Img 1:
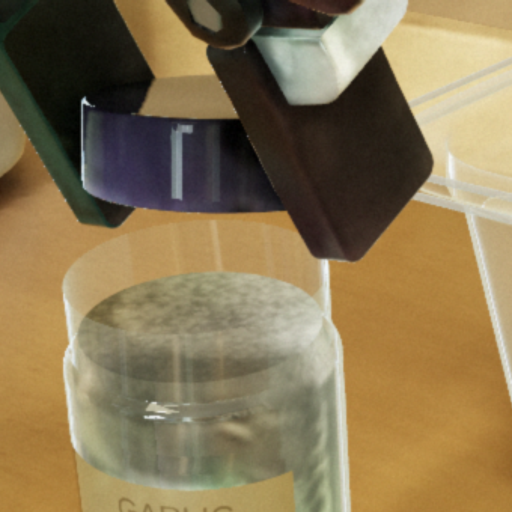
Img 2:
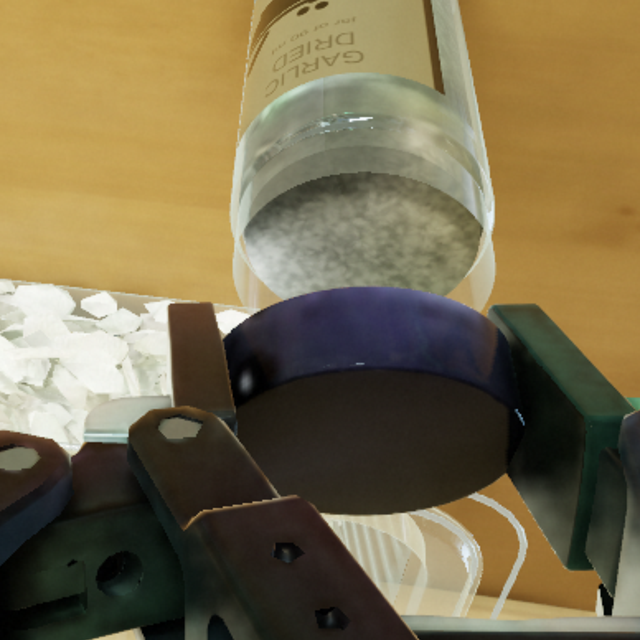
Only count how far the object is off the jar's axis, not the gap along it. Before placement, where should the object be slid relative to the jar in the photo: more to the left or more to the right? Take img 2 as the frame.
It should be slid more to the right.
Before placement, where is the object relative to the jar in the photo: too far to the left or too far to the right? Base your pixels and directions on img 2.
It's too far to the left.
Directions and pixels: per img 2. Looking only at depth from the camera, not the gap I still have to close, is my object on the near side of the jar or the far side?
It's on the far side.
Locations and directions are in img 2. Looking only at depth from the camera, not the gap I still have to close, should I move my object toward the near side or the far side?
Toward the near side.
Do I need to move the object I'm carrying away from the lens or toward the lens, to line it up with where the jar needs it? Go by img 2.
I need to move it toward the lens.
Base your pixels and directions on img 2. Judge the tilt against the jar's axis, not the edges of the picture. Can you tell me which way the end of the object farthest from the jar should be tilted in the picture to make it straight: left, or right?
Left
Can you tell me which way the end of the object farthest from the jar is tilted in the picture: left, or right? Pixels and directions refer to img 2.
Right
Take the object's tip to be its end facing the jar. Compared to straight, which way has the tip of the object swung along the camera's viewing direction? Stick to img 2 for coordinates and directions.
Toward the camera
